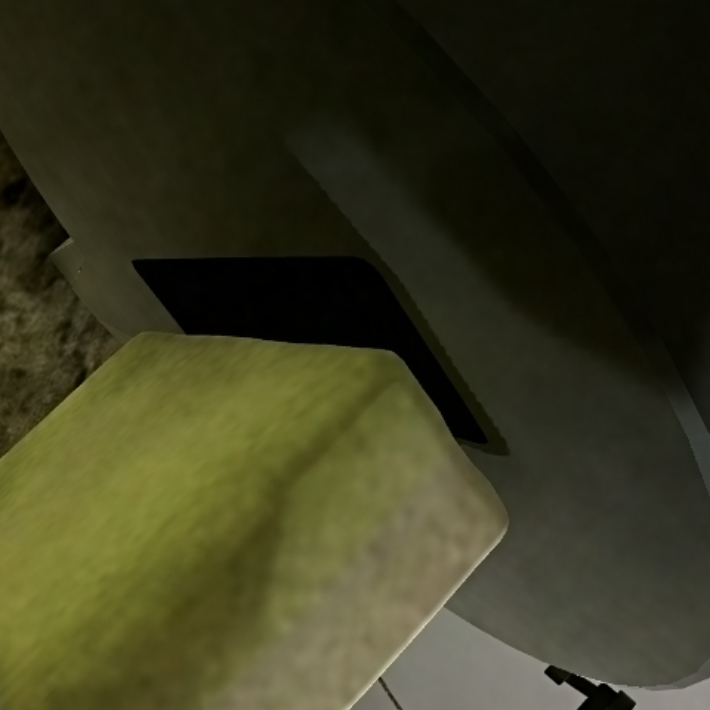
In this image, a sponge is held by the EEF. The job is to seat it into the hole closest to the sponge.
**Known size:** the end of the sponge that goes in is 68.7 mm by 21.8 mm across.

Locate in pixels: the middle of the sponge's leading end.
(290,397)
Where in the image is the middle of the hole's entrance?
(267,331)
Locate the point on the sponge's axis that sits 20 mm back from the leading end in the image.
(170,513)
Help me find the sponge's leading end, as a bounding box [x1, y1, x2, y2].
[144, 323, 524, 517]
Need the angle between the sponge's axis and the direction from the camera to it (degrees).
73
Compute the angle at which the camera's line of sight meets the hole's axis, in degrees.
73
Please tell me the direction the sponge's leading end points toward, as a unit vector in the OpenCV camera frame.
[0.70, -0.69, 0.20]
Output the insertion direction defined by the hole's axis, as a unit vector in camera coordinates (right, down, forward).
[0.71, -0.68, 0.17]
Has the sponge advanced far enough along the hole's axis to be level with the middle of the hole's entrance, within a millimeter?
no
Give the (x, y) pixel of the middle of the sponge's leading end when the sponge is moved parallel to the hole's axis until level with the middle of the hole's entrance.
(314,373)
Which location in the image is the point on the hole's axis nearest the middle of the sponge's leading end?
(242,353)
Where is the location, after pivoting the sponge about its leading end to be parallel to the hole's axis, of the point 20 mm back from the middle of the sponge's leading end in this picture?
(169,512)
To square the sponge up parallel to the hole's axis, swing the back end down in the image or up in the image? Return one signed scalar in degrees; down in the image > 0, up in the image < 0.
-1
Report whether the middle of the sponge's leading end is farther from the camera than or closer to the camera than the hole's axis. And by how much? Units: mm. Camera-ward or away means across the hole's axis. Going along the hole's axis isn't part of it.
2.3 mm closer
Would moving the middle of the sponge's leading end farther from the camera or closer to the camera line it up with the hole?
farther
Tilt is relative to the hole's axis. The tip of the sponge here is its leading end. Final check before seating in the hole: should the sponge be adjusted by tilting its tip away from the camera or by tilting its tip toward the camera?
It should be adjusted by tilting its tip 2° toward the camera.
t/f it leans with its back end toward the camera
true
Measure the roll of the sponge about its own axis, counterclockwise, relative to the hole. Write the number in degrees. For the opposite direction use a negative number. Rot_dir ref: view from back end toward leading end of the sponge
1
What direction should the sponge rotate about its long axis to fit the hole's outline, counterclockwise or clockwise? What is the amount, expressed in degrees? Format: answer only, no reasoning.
1° clockwise
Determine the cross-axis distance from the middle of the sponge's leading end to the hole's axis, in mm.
8.0
